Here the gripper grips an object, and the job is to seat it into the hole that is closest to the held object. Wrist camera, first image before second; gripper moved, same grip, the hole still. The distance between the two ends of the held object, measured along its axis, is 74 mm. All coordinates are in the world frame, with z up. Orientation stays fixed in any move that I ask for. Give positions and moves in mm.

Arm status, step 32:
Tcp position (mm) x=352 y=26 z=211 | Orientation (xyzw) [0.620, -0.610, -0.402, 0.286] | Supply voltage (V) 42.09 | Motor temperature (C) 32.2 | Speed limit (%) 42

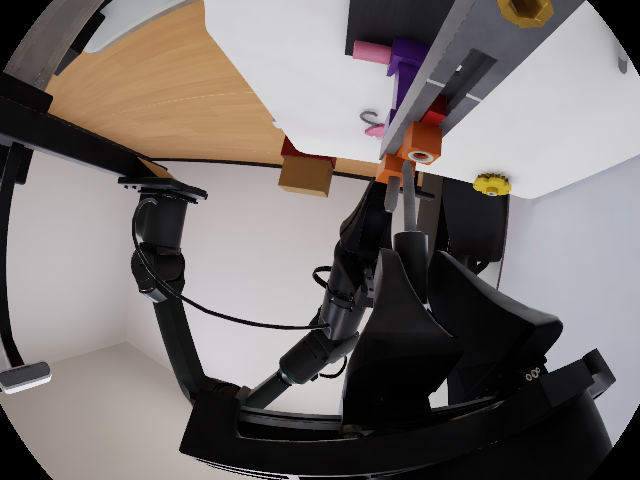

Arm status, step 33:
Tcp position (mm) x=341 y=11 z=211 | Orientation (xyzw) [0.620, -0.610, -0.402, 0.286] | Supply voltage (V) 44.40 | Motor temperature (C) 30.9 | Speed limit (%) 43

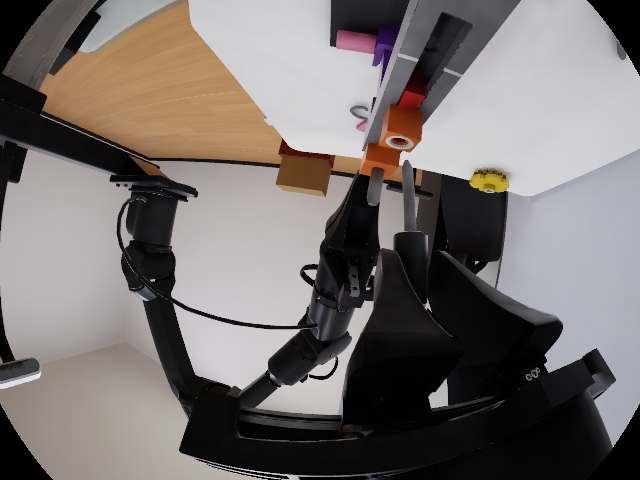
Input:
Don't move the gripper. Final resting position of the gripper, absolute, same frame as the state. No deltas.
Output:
x=341 y=11 z=211
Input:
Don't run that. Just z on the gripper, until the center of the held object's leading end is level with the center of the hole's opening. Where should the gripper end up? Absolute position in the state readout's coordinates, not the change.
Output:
x=341 y=11 z=204
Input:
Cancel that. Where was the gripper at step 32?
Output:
x=352 y=26 z=211
